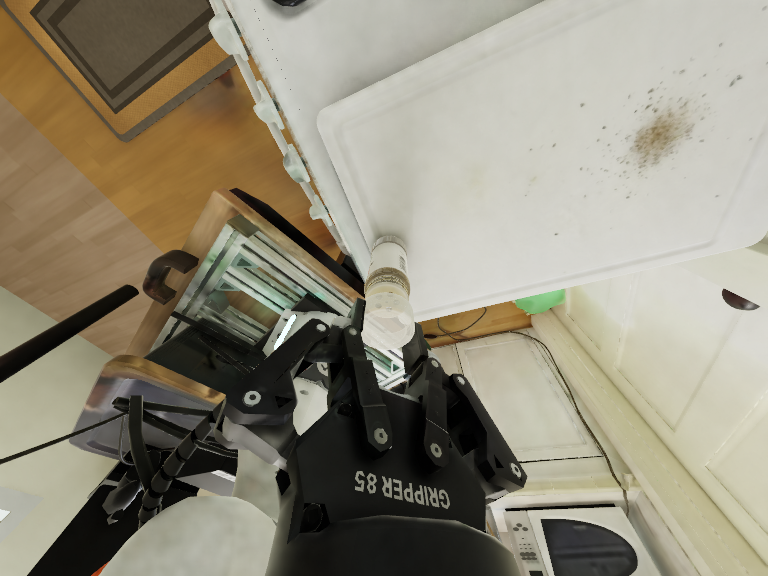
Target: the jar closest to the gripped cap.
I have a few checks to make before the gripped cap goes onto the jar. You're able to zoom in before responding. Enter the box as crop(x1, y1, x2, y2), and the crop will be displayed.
crop(330, 250, 450, 370)
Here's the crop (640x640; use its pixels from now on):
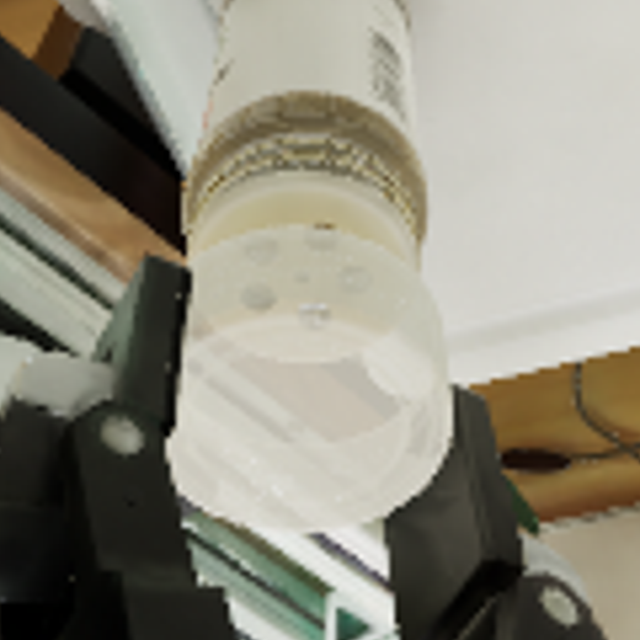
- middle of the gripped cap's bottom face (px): [298, 344]
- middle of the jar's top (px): [302, 278]
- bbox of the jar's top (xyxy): [185, 180, 420, 365]
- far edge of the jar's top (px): [298, 366]
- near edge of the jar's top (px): [306, 180]
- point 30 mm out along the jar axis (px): [296, 403]
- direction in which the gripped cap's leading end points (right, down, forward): [0.03, -0.56, 0.83]
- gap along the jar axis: 2.26 cm
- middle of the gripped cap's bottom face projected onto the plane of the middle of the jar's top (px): [302, 254]
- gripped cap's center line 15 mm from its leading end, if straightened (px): [295, 415]
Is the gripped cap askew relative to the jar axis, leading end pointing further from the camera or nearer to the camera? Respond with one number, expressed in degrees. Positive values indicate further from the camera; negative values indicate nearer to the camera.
1
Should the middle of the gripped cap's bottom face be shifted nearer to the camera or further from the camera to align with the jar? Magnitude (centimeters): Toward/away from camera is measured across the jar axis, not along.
further, 0.51 cm
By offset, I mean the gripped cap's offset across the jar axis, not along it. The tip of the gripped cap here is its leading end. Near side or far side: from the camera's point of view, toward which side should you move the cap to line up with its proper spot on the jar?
Far side
